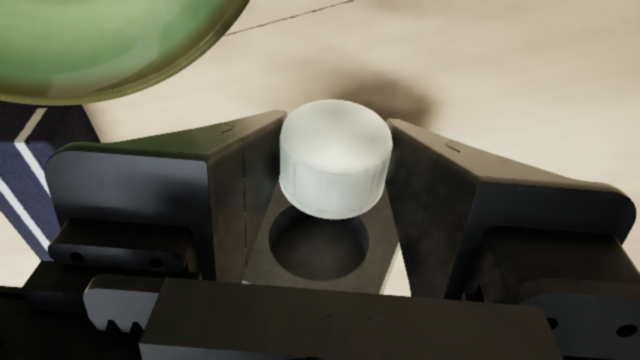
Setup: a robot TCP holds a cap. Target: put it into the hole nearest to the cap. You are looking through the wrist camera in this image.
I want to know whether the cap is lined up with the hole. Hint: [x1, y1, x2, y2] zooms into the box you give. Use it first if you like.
[180, 70, 440, 330]
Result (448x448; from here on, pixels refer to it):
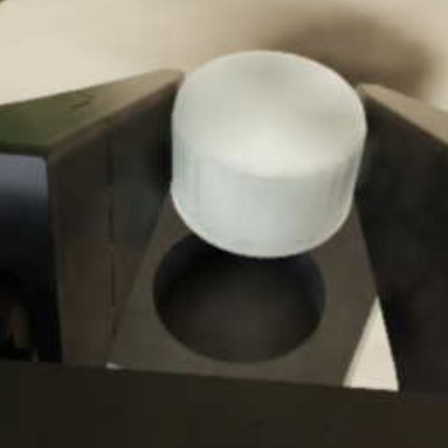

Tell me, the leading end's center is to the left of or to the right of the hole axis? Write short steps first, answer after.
Leading end at (261, 187), hole at (239, 288)
Gap along the axis ≈ 33.1 mm
Pushed straight in, it lands at (250, 297)
Its miss has a component of 11.6 px to the right
Scale that way ≈ 4.78 px/mm
Offset = 11.6 / 4.78 = 2.4 mm
So: right

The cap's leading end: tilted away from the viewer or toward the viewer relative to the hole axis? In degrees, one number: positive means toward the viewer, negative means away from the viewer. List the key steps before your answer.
If it were straight, the cap would be seen about 44° from end-on
It's seen about 43° from end-on
Its back end leans 44 - 43 = 1° toward the viewer, so its leading end points away from the viewer
So: -1

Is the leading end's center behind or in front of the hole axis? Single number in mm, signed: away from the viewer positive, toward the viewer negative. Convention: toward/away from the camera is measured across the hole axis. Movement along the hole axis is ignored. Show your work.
Leading end at (261, 187), hole at (239, 288)
Gap along the axis ≈ 33.1 mm
Pushed straight in, it lands at (250, 297)
Its miss has a component of 7.7 px toward the viewer
Scale that way ≈ 3.86 px/mm
Offset = 7.7 / 3.86 = 2.0 mm
So: -2.0
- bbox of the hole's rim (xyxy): [152, 223, 325, 363]
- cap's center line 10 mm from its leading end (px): (265, 148)
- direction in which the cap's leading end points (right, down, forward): [-0.06, 0.68, 0.74]
